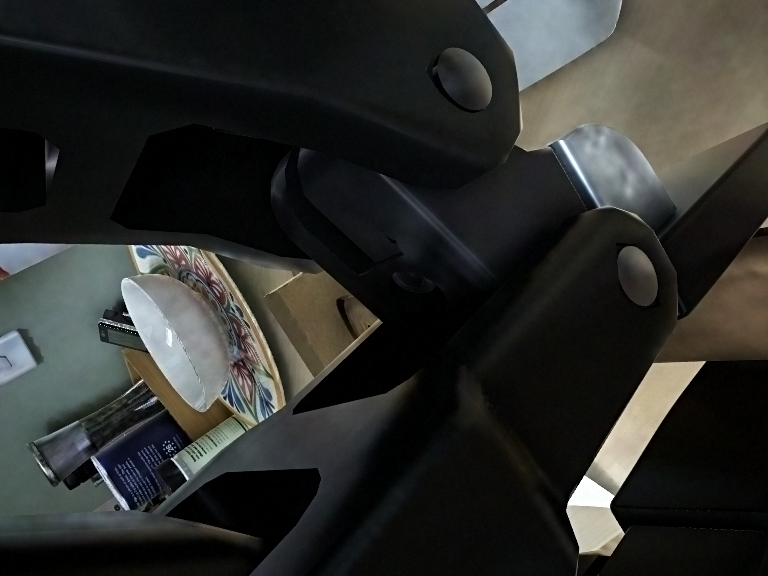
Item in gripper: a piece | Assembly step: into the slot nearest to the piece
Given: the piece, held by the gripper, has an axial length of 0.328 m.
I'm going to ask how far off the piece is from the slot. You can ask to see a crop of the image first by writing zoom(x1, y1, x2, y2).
zoom(290, 260, 430, 400)
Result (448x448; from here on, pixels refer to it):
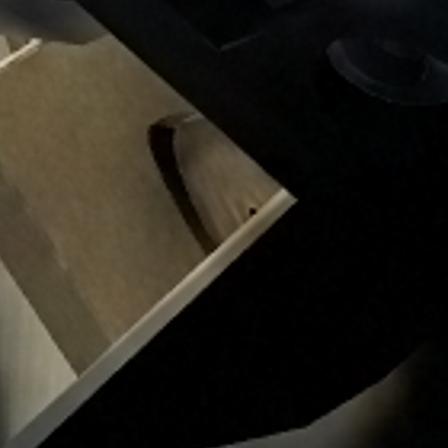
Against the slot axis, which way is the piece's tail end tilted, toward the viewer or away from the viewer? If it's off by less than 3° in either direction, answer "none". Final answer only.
toward
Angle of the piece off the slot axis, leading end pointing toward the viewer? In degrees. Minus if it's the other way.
-13
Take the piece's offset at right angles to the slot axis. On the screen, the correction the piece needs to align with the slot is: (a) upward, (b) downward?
(b) downward
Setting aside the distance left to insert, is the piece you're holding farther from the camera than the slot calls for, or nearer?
Nearer
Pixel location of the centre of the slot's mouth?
(242, 216)
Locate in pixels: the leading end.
(240, 209)
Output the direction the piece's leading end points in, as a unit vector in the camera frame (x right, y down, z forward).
[-0.31, 0.08, 0.95]
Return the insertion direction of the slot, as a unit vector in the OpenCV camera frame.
[-0.50, 0.18, 0.85]
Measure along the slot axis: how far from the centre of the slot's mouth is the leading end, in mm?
2.7 mm
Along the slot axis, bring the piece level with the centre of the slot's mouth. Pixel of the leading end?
(230, 212)
